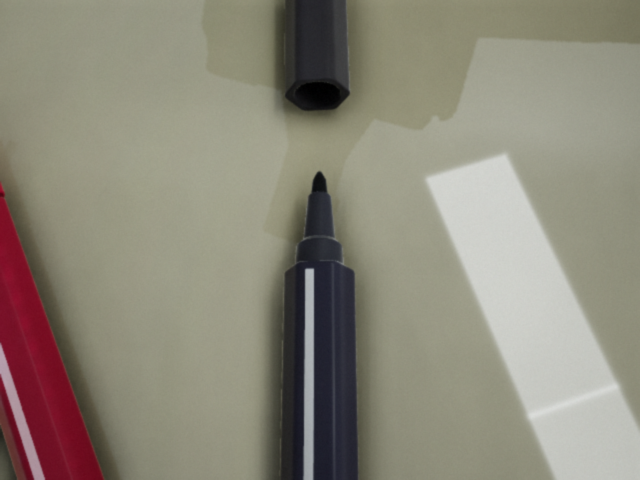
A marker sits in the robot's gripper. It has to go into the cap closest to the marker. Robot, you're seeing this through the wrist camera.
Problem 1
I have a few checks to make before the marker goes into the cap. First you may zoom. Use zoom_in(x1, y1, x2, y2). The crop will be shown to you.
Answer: zoom_in(100, 10, 470, 380)
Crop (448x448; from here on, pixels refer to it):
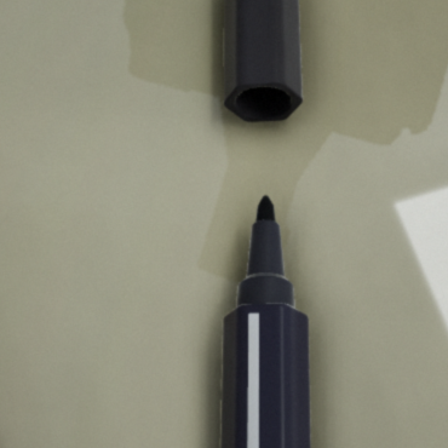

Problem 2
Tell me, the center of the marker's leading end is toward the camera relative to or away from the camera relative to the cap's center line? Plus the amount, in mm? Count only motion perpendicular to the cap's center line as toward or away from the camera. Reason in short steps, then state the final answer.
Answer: Leading end at (265, 195), cap at (263, 103)
Gap along the axis ≈ 16.3 mm
Pushed straight in, it lands at (263, 94)
Its miss has a component of 9.2 px toward the camera
Scale that way ≈ 3.91 px/mm
Offset = 9.2 / 3.91 = 2.4 mm
Final answer: Toward, 2.4 mm

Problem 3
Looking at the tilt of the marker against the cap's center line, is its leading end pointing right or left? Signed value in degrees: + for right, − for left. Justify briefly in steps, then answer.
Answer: Leading end at (265, 195)
20 mm back along its center line: (265, 334)
If it were straight, that would be at (268, 334)
The difference has a component of 2.8 px left
At about 7.81 px/mm, that's 2.8 / 7.81 = 0.4 mm
Its tail end leans asin(0.4 / 20) = 1° that way, so its leading end points right
Final answer: +1

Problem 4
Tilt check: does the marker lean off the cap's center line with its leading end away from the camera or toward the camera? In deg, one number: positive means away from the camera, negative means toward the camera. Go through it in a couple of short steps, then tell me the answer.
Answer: If it were straight, the marker would be seen about 62° from end-on
It's seen about 62° from end-on
Its tail end leans 62 - 62 = 0°
Final answer: 0

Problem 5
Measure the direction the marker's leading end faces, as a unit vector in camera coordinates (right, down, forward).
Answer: [0.00, -0.92, 0.38]

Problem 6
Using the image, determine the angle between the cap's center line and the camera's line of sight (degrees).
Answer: 57 degrees

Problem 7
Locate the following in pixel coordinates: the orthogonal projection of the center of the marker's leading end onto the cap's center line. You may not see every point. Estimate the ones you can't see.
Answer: (265, 203)

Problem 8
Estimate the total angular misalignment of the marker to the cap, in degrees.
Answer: 1 degree
